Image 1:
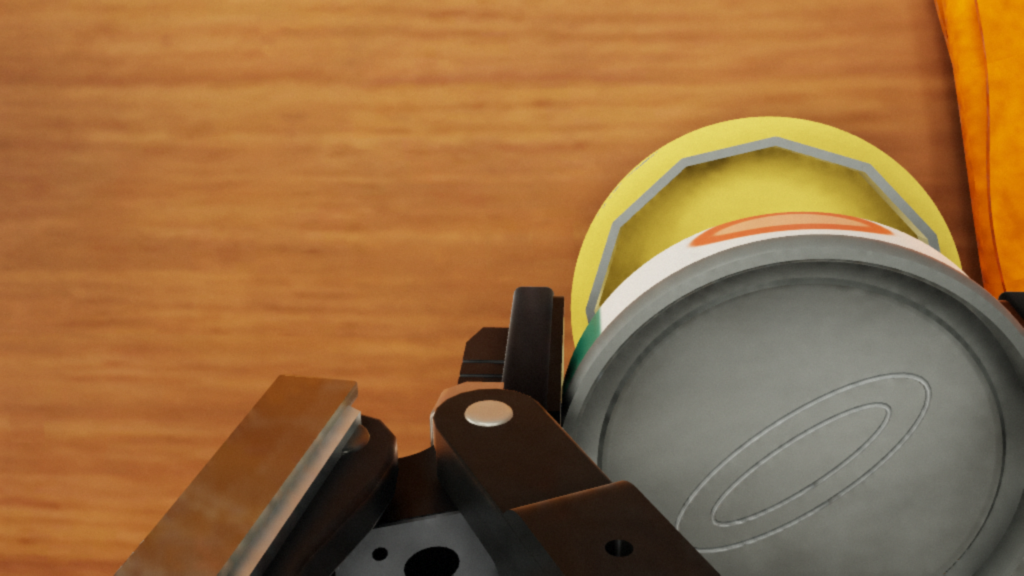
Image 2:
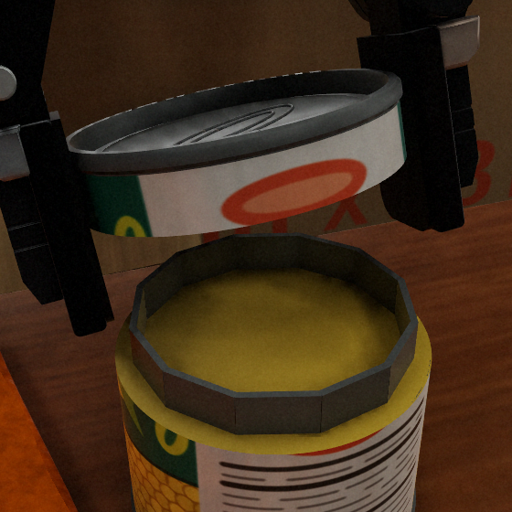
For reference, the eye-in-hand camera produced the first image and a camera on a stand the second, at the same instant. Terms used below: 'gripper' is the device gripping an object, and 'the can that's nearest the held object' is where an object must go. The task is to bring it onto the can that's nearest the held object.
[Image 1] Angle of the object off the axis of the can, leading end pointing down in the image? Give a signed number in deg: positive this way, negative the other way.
-14
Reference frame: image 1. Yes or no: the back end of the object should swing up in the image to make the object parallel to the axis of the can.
yes
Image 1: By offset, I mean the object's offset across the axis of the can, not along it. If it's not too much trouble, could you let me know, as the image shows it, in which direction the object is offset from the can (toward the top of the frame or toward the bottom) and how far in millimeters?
Toward the bottom of the frame, 13 mm
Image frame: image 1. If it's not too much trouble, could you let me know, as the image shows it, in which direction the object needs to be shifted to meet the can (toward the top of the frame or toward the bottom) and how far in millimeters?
Toward the top of the frame, 13 mm
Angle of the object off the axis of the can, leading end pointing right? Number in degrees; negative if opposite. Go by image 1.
-6
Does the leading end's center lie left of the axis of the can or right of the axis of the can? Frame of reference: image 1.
right
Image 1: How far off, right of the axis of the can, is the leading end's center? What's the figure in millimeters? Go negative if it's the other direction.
2
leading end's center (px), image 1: (786, 430)
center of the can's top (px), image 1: (766, 319)
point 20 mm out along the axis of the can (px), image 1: (774, 338)
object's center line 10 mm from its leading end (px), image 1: (799, 467)
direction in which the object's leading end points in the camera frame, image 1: [0.06, -0.35, 0.93]
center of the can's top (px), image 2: (271, 302)
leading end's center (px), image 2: (241, 178)
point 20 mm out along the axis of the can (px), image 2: (271, 212)
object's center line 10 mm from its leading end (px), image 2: (231, 128)
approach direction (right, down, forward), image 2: [0.03, 0.85, 0.53]
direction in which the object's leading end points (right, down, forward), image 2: [0.19, 0.92, 0.33]
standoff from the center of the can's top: 21 mm
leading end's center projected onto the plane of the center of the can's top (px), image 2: (243, 271)
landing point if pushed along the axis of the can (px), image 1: (776, 398)
